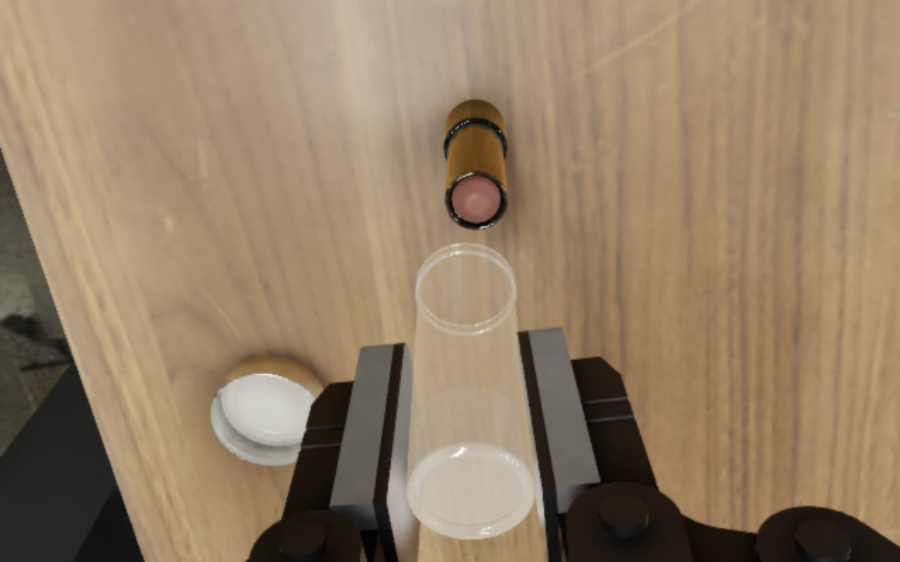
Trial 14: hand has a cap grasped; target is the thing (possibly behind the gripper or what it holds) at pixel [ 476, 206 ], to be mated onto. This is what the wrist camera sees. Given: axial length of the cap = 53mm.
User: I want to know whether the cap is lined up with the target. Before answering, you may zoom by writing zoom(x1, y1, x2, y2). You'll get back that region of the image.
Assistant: zoom(310, 40, 660, 390)
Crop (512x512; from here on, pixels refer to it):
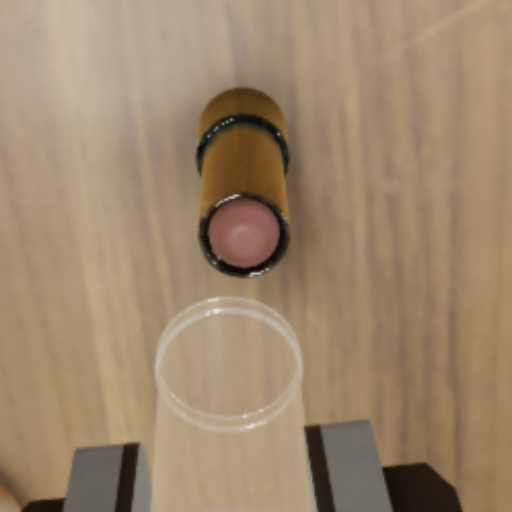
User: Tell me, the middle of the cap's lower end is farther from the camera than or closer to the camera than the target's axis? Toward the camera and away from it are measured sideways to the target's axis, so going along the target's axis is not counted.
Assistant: Closer
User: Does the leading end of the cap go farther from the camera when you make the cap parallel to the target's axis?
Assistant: Yes
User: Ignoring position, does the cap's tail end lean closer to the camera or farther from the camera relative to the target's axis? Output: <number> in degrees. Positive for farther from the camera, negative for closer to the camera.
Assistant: 5
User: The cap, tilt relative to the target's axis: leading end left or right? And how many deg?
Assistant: Left, 1°
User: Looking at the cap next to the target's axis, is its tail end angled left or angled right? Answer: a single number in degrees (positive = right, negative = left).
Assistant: 1
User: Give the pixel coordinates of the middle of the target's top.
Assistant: (244, 243)
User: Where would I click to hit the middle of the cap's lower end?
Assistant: (228, 358)
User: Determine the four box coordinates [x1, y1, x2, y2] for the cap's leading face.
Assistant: [156, 296, 300, 417]
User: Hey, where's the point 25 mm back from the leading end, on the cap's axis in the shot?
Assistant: (231, 480)
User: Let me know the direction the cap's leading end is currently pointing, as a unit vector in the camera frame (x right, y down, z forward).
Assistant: [0.00, -0.52, 0.85]
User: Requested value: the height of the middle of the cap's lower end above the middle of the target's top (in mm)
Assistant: 48.6 mm
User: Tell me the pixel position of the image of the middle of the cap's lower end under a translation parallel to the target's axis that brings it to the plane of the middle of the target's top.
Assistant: (229, 219)
